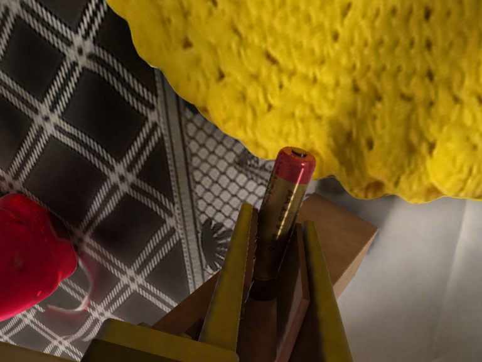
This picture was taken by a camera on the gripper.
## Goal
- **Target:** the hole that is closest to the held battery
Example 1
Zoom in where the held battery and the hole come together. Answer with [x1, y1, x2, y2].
[160, 160, 340, 340]
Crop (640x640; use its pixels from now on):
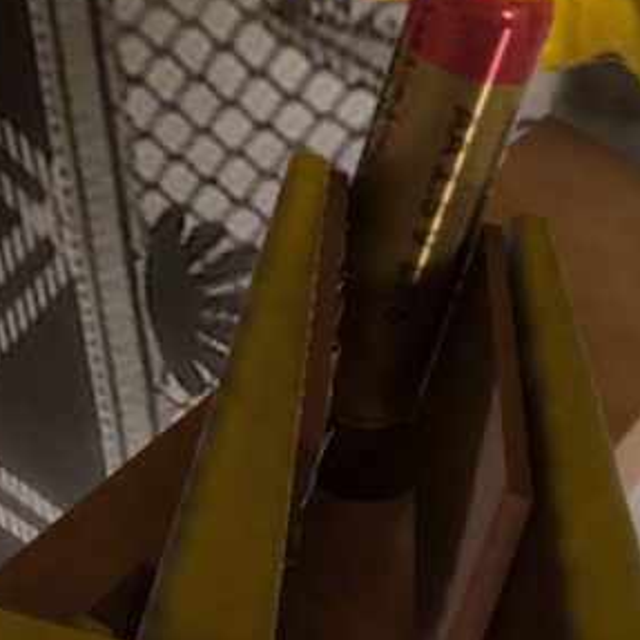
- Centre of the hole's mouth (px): [350, 441]
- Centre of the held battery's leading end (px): [352, 390]
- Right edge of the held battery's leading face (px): [412, 412]
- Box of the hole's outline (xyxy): [274, 385, 425, 502]
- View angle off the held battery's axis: 57 degrees
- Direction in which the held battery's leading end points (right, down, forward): [-0.26, 0.88, 0.40]
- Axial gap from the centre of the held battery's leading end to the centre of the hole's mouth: 4.4 mm
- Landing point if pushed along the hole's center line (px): [342, 419]

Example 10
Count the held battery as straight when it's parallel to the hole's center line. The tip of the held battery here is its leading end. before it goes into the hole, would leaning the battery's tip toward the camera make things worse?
yes

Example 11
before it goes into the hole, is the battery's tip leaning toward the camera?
yes

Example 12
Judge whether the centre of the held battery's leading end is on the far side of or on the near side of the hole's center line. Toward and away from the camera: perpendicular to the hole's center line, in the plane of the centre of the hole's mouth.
Far side

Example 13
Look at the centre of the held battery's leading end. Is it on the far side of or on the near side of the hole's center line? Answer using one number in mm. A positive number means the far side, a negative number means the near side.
2.8
